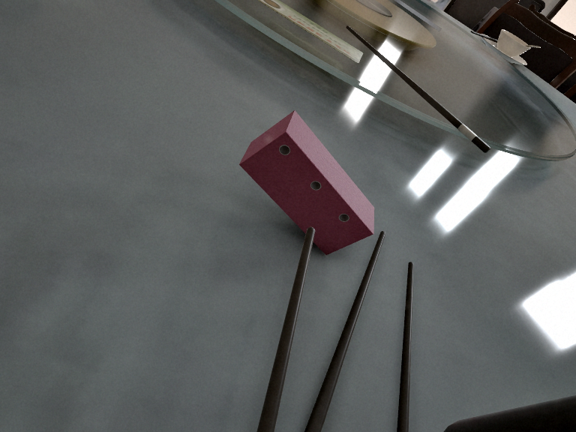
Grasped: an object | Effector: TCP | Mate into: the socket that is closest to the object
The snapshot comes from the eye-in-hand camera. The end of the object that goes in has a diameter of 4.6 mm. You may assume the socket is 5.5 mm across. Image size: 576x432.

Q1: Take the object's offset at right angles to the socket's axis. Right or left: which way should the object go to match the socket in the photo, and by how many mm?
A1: Left, 3 mm
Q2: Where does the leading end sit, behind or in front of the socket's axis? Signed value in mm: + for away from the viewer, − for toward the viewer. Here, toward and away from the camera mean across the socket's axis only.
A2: 3
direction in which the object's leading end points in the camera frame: [0.20, -0.67, 0.71]
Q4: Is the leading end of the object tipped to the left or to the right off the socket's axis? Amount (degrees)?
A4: 1 degree right
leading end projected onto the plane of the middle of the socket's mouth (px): (319, 191)
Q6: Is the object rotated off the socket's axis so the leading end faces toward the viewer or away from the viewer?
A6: toward
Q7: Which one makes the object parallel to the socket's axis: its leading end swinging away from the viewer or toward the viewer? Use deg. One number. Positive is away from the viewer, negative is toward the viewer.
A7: 4
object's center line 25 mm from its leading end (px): (303, 265)
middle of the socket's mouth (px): (315, 185)
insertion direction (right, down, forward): [0.18, -0.63, 0.76]
